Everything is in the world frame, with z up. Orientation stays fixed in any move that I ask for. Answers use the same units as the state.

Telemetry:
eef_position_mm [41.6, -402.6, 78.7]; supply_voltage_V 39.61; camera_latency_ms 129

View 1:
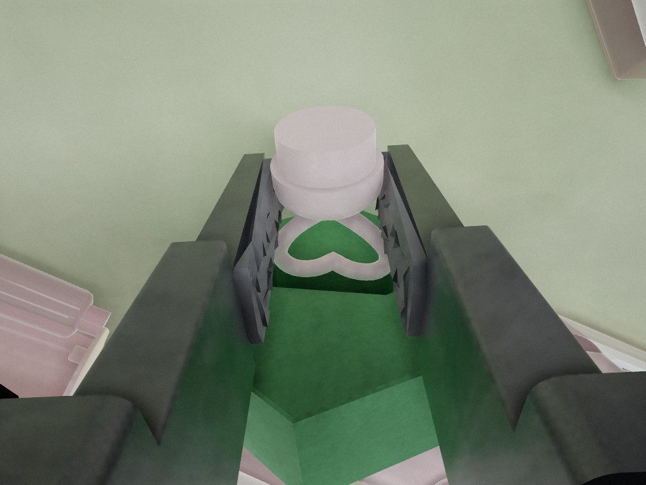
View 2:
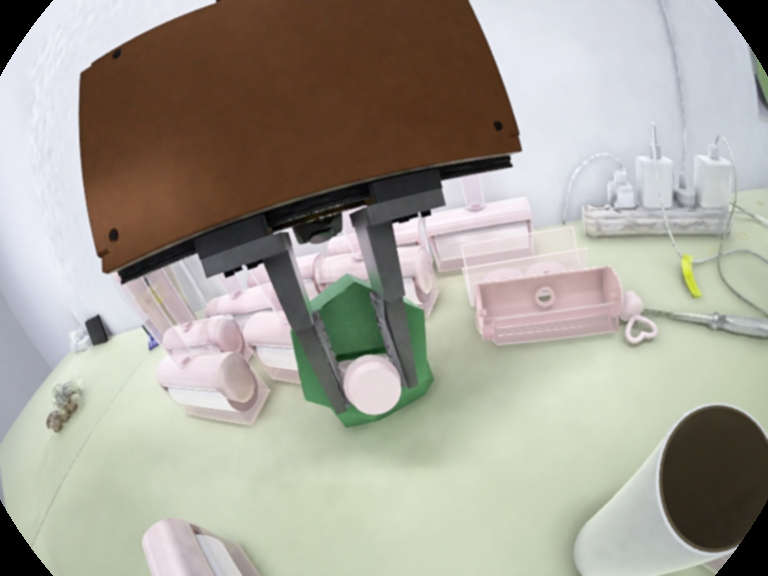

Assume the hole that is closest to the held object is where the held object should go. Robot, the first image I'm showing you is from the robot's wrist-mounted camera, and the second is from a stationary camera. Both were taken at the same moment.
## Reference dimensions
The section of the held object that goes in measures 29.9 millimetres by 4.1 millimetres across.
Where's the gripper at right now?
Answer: [41.6, -402.6, 78.7]
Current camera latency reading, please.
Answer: 129 ms
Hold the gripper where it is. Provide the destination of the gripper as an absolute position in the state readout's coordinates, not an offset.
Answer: [41.6, -402.6, 78.7]
